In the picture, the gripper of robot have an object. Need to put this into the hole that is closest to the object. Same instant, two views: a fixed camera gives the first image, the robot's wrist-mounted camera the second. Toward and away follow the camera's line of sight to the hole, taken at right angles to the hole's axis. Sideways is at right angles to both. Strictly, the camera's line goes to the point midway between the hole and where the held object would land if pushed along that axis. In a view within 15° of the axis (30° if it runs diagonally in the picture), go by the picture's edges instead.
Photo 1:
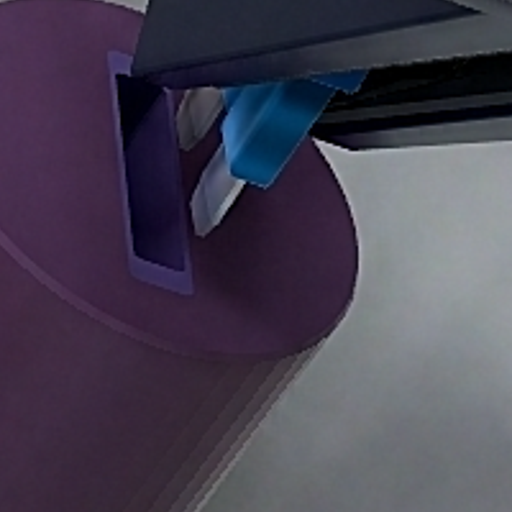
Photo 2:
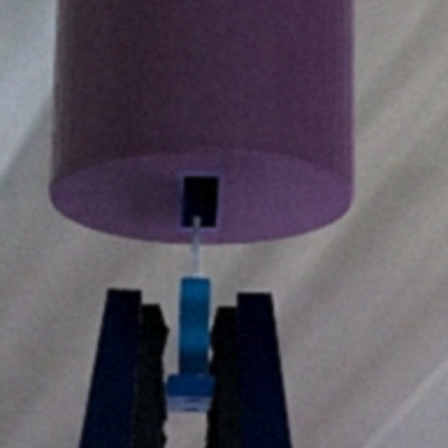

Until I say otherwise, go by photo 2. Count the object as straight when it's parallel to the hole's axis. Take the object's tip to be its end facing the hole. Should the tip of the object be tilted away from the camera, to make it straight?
Yes

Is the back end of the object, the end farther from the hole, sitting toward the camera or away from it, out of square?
Away from it

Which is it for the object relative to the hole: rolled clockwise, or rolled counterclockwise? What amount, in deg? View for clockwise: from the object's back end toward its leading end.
1 degree clockwise

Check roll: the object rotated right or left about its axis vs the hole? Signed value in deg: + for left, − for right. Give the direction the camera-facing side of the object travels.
-1

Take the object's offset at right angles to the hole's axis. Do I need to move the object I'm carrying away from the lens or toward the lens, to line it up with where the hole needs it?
I need to move it away from the lens.

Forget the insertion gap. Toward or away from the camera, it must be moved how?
Away from the camera

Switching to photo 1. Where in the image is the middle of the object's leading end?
(189, 177)

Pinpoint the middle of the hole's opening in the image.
(150, 171)

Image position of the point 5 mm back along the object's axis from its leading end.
(222, 124)

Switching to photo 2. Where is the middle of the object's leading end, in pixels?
(195, 229)

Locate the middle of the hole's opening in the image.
(199, 203)

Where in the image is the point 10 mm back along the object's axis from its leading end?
(193, 321)

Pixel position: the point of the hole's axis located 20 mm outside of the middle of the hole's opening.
(195, 381)

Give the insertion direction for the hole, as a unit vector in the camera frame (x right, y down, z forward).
[0.05, -0.97, 0.23]

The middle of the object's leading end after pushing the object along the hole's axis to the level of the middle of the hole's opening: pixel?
(196, 190)

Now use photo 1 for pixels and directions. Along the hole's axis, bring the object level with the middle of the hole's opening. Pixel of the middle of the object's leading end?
(159, 218)

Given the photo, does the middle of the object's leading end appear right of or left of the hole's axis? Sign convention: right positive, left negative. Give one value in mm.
2.4

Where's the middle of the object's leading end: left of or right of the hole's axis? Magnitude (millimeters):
2.4 mm right
